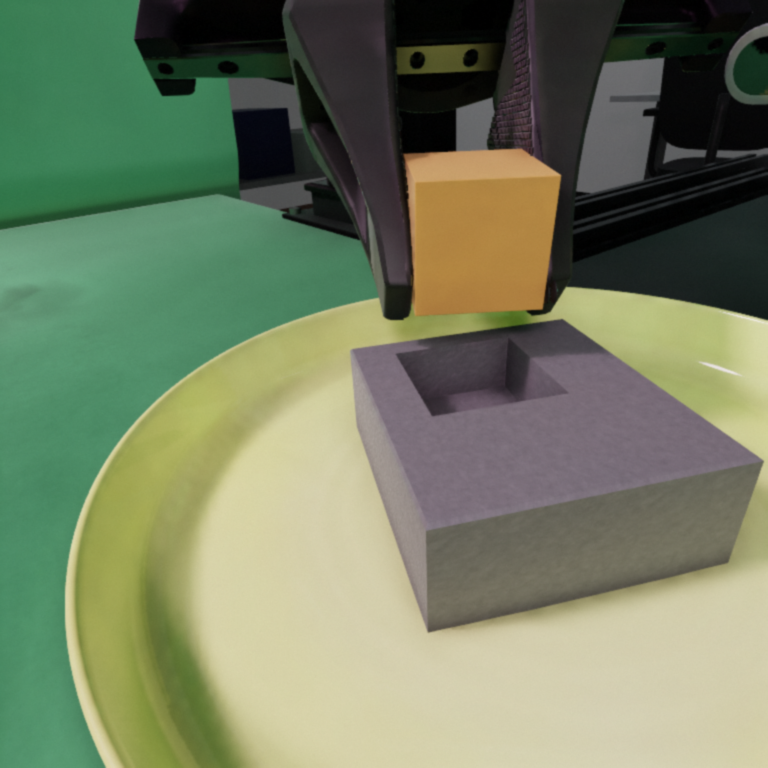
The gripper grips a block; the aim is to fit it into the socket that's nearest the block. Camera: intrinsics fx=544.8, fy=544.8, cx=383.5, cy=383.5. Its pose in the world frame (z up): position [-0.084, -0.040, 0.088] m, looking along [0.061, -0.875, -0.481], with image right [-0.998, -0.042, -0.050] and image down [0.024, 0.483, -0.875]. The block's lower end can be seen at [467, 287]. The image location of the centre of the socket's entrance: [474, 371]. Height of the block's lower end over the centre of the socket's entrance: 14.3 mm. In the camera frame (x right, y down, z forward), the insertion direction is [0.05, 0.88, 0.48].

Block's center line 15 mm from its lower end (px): [470, 228]
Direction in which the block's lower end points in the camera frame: [0.03, 0.84, 0.54]
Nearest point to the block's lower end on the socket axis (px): [476, 314]
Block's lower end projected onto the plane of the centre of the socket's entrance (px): [466, 339]
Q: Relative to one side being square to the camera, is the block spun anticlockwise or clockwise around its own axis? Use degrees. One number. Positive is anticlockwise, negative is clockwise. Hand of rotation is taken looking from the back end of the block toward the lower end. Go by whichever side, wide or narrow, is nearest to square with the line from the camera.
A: +11.6
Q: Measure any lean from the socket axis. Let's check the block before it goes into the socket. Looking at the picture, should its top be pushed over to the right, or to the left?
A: Left
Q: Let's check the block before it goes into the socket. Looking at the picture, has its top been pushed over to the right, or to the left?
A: Right
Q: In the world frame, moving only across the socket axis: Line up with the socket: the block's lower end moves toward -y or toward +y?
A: +y
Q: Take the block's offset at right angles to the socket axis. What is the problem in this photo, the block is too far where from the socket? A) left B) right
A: A
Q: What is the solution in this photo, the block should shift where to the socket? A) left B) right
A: B
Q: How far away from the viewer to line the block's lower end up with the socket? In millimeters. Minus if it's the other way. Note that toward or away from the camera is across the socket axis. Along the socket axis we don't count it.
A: -18.5
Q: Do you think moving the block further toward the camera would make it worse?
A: No
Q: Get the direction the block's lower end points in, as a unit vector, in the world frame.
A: [0.02, -0.07, -1.00]
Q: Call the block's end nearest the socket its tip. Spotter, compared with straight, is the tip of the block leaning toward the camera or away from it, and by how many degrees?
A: Away from the camera, 3.9°
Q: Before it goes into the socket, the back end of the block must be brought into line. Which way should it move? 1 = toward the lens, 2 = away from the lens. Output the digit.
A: 2
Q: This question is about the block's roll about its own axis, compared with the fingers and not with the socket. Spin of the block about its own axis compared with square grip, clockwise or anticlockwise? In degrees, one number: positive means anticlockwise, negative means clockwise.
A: +0.4
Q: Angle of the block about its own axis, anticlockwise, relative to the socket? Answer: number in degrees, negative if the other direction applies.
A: -10.1
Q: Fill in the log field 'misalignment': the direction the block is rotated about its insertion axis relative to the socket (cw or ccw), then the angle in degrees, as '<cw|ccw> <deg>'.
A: cw 10.1
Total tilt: 4.2 deg
